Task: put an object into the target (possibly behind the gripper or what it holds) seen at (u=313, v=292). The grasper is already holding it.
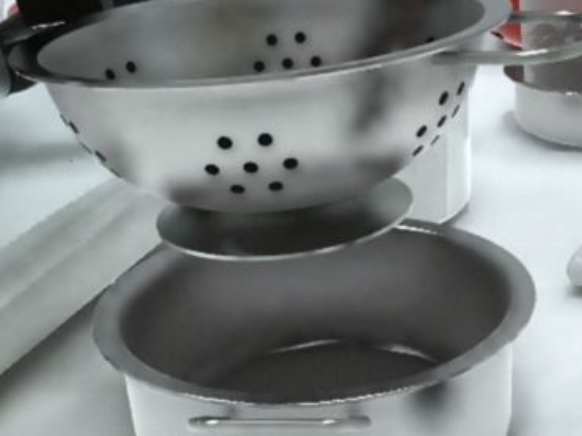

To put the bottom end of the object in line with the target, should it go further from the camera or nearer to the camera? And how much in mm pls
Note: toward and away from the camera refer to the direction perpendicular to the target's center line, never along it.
0.6 mm nearer
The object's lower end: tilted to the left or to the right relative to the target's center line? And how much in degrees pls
1° right
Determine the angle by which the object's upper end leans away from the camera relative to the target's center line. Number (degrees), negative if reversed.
1
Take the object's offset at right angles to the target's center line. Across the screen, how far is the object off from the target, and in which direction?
4.8 mm to the left
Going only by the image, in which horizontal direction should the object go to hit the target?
Rightward
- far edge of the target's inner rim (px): (306, 222)
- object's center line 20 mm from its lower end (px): (274, 120)
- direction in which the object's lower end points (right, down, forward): [0.08, 0.88, 0.48]
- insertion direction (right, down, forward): [0.06, 0.87, 0.48]
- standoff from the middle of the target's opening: 20.0 mm
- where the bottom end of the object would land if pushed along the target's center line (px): (293, 293)
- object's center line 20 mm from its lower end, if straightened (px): (276, 120)
